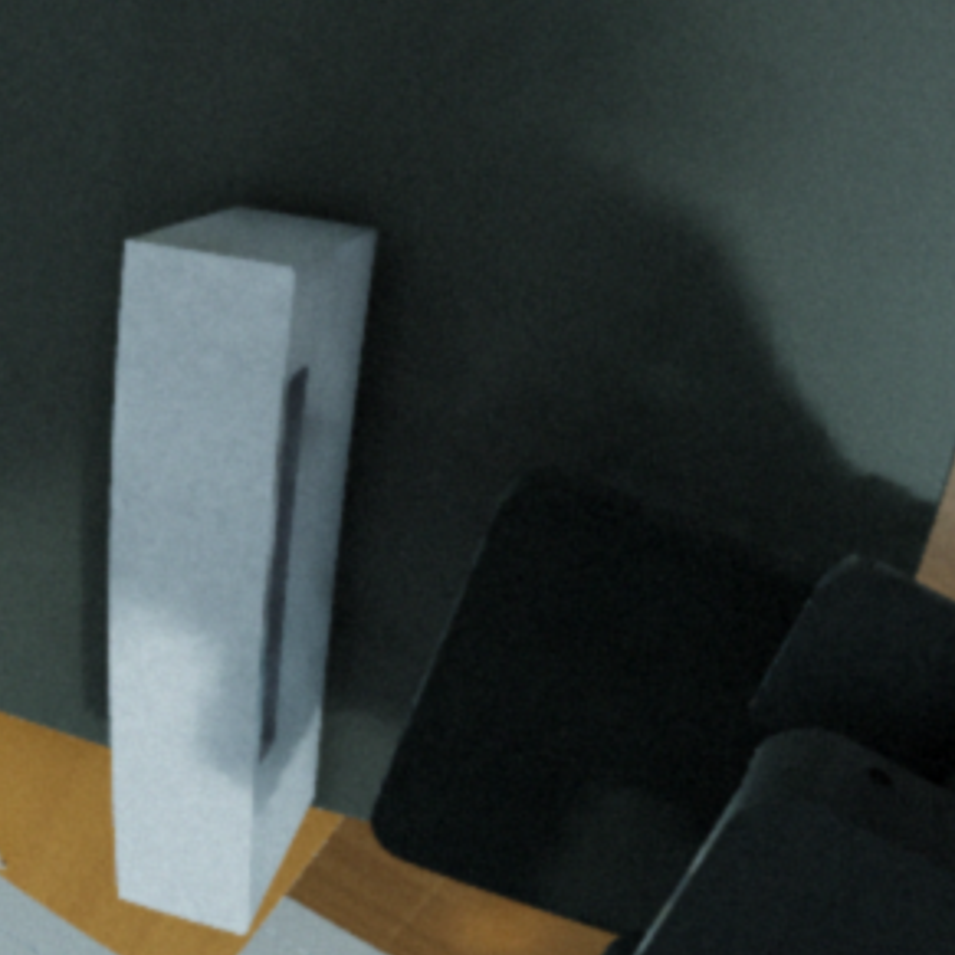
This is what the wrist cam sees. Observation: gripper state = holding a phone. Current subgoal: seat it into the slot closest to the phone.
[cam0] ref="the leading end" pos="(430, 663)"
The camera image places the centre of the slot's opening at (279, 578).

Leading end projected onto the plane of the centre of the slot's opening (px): (246, 620)
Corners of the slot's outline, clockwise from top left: (289, 377), (308, 363), (275, 740), (258, 767)
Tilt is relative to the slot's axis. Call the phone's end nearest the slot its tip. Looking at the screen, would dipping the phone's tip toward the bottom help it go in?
Yes
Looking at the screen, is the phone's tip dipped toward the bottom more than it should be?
No
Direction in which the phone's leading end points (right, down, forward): [-0.92, -0.38, -0.07]
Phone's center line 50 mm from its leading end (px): (715, 770)
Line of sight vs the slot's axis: 75°
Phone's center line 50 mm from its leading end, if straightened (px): (738, 725)
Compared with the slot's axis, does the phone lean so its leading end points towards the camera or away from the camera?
Towards
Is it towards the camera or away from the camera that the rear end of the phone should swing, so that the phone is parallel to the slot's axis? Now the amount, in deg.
Towards, 8°
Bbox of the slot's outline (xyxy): [258, 363, 308, 767]
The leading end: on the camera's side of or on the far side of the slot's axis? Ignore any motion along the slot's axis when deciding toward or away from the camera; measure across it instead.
Camera's side
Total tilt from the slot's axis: 12°
